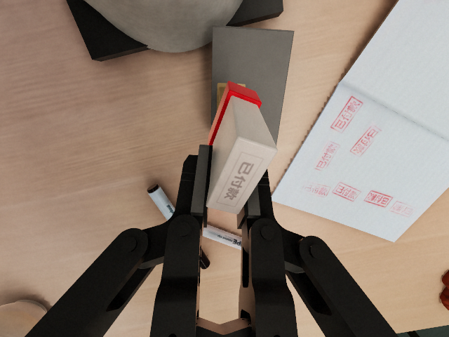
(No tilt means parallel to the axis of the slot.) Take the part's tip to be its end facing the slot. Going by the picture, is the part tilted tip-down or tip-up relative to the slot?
tip-up
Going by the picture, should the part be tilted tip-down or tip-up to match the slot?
tip-down
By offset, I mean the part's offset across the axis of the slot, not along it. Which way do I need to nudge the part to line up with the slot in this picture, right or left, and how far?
Right, 2.1 mm
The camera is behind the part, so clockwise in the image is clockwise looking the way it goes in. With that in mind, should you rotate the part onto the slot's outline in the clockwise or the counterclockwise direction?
Rotate it in the counterclockwise direction.
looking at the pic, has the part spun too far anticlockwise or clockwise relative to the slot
clockwise
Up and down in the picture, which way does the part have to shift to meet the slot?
Down
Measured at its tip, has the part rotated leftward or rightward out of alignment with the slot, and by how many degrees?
Rightward, 2°
